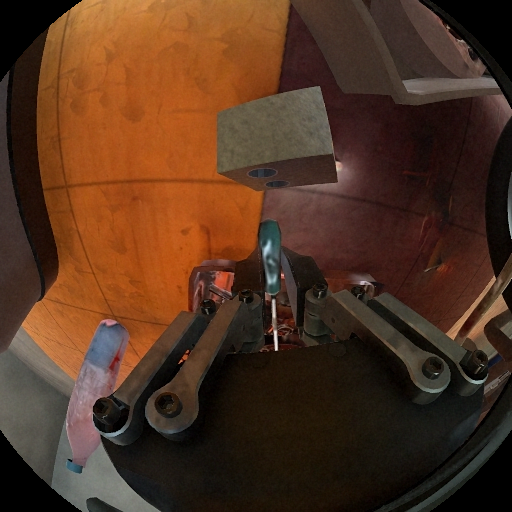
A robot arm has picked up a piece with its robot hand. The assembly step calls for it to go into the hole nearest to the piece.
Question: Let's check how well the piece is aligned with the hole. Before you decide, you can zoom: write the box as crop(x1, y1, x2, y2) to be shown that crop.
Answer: crop(170, 130, 370, 330)
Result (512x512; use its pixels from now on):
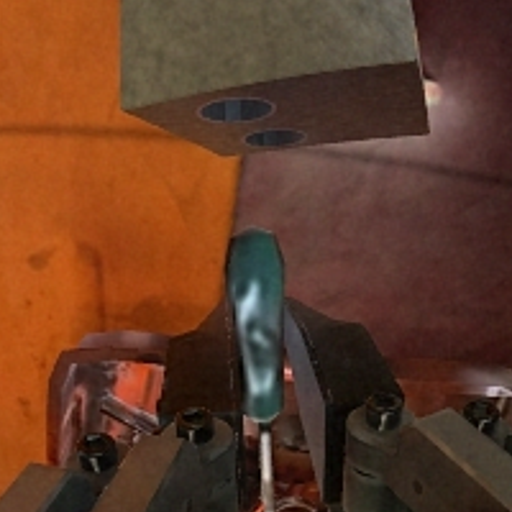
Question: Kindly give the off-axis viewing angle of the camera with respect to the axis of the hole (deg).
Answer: 72
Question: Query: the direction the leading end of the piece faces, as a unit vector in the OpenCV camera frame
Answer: [-0.07, -0.99, -0.15]
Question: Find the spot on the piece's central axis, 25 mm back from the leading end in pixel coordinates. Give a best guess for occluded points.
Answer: (258, 327)
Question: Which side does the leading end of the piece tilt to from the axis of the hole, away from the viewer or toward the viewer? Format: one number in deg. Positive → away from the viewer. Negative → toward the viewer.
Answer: -5
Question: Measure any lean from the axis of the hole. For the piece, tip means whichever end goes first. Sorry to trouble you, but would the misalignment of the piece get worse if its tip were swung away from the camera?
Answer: No
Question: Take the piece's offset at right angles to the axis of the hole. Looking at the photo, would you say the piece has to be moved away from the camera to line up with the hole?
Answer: No
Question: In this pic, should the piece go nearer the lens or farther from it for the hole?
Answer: Nearer
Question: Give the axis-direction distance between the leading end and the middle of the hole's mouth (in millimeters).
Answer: 27
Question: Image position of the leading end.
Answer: (251, 224)
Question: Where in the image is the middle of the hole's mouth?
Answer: (236, 110)
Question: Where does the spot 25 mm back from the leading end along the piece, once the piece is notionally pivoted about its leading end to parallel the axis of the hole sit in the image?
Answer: (257, 329)
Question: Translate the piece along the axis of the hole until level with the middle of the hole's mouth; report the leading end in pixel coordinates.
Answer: (245, 115)
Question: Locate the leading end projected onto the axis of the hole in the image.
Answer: (242, 223)
